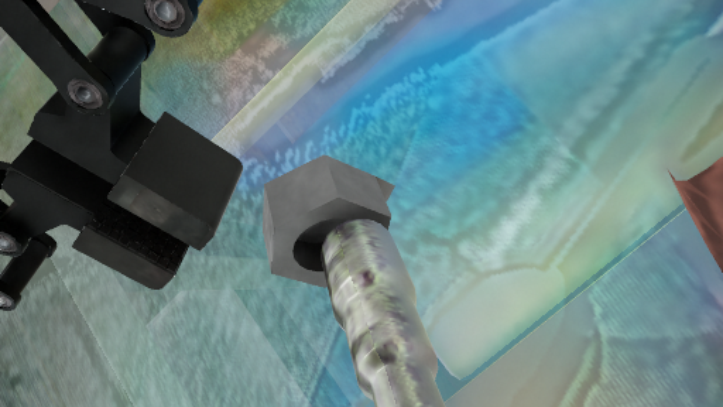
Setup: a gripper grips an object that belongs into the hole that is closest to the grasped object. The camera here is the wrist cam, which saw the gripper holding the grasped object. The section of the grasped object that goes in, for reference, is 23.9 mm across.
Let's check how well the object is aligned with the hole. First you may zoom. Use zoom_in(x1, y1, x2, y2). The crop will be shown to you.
zoom_in(150, 37, 520, 407)
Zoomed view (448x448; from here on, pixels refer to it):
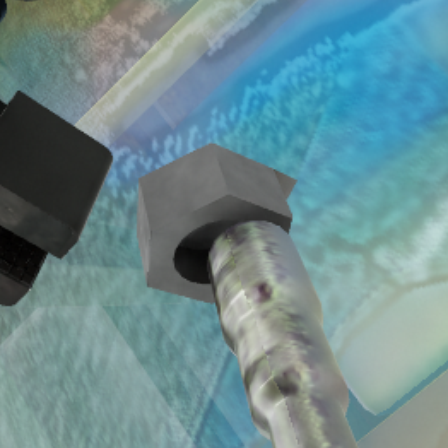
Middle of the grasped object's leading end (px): (251, 259)
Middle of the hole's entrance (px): (219, 253)
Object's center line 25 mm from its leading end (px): (269, 314)
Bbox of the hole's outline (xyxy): [173, 219, 264, 284]
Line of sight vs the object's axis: 33°
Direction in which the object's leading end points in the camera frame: [-0.17, -0.45, 0.88]
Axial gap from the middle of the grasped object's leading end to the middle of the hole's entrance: 5.5 mm
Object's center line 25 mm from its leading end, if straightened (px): (278, 335)

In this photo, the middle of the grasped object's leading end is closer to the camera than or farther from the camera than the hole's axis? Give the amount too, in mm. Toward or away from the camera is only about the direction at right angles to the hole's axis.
0.1 mm closer

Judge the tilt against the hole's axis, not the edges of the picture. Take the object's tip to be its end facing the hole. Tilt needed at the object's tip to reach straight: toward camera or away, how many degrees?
Toward, 18°

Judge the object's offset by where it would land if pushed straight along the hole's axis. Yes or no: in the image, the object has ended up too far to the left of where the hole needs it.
No

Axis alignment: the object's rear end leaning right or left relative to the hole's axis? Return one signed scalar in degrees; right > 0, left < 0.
-1
